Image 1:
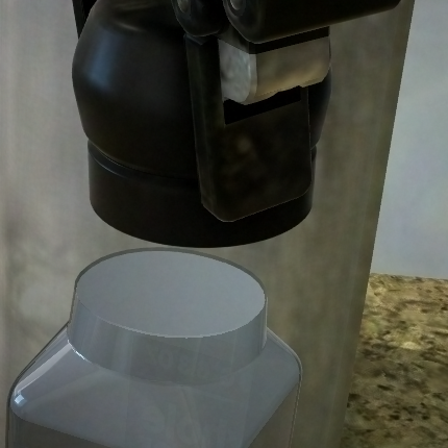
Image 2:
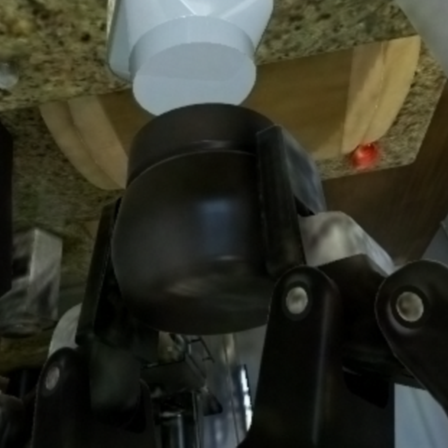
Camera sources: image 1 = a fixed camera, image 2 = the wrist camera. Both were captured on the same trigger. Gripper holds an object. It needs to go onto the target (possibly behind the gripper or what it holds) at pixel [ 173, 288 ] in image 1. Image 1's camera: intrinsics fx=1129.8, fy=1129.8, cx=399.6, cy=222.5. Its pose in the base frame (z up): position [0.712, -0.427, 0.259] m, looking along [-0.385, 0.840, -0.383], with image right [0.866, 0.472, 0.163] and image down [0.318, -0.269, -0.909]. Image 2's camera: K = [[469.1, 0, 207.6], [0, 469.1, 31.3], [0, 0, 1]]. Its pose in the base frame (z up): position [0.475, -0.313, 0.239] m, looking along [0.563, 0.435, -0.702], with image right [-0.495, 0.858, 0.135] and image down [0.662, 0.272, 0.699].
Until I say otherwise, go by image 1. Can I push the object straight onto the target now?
No. Tilt the object's back end 4° to the right and 3° away from the viewer, pivoting on its leading end. Move the object 4 mm to the left and 1 mm toward the viewer. Then slide it straight on.
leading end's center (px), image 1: (203, 197)
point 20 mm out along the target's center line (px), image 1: (181, 206)
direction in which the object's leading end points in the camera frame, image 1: [-0.10, 0.89, 0.44]
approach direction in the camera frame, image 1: [-0.16, 0.91, 0.38]
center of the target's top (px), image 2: (195, 86)
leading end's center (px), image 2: (207, 152)
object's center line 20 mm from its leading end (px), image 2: (212, 214)
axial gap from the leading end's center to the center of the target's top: 22 mm
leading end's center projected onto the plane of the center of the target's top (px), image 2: (198, 94)
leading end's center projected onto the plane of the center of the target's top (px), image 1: (193, 289)
